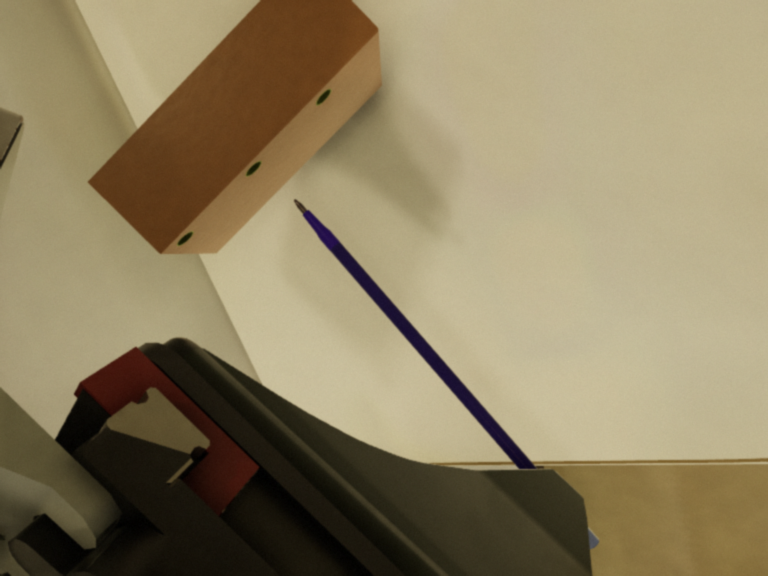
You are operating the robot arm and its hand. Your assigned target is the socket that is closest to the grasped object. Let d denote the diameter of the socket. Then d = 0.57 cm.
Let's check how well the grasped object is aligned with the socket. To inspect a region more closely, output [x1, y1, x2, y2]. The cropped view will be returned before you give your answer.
[210, 140, 350, 280]
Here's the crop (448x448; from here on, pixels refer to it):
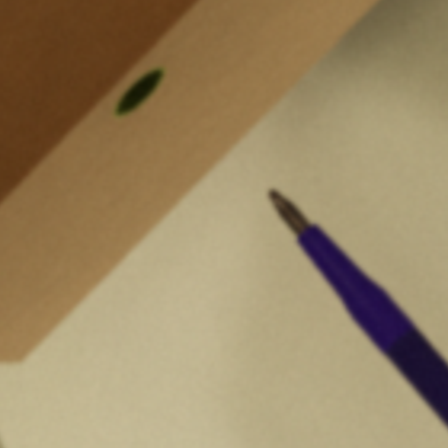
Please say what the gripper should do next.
Swing the grasped object's back end 3.6 degrees right and 8.3 degrees away from the camera, pivoting on its leading end. Shift the grasped object 2.2 mm left and 7.4 mm toward the camera. Then push it straight in.
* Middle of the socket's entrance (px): (139, 92)
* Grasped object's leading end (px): (270, 191)
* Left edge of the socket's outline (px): (117, 114)
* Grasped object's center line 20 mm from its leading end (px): (404, 346)
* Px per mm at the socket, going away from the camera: 3.3
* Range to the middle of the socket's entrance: 16.1 cm
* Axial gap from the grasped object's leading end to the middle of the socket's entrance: 13.2 mm
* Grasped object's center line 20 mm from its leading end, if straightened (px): (417, 340)
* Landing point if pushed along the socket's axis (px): (172, 92)
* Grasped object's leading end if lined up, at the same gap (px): (242, 196)
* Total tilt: 9.1 degrees
